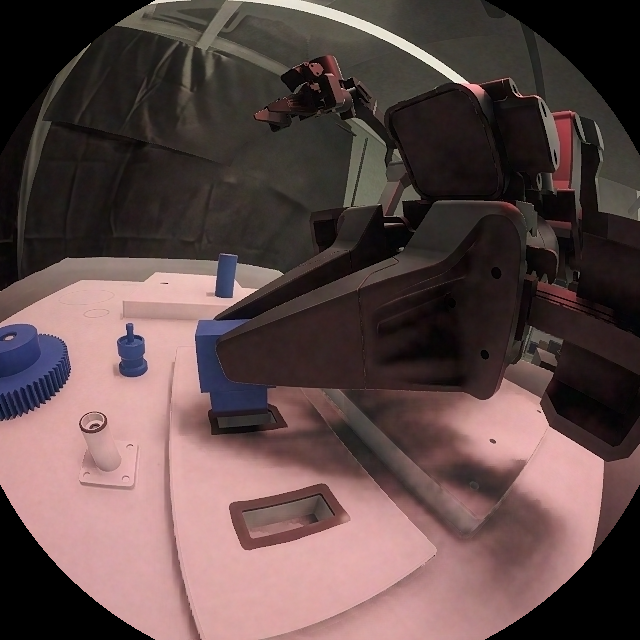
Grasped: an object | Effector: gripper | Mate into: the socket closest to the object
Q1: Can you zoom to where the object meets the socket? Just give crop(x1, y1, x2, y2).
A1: crop(170, 300, 310, 440)
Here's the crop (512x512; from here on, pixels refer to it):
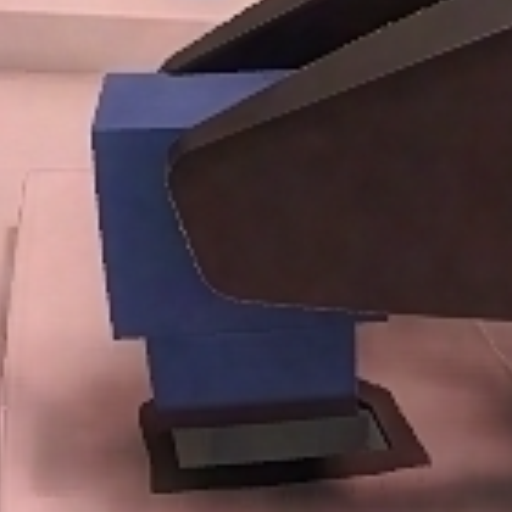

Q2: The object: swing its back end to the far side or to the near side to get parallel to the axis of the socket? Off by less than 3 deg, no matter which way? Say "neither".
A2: neither

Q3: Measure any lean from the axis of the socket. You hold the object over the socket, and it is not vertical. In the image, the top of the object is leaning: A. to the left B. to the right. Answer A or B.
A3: A

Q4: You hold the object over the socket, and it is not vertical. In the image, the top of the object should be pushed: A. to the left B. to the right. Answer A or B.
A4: B

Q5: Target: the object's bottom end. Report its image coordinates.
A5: [254, 395]

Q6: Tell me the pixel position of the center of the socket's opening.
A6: [276, 422]

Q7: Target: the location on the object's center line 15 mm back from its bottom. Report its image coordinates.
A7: [243, 240]

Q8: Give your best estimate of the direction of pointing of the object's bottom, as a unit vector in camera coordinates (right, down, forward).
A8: [-0.09, 0.95, 0.29]

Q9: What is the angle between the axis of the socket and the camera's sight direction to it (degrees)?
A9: 51

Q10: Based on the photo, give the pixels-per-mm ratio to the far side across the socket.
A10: 7.1

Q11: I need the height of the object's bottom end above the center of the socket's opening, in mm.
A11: 3

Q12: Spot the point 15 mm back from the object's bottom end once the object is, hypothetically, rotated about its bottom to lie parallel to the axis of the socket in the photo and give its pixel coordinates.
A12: [260, 240]

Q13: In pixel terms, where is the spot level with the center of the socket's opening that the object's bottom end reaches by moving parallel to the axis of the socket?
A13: [253, 423]
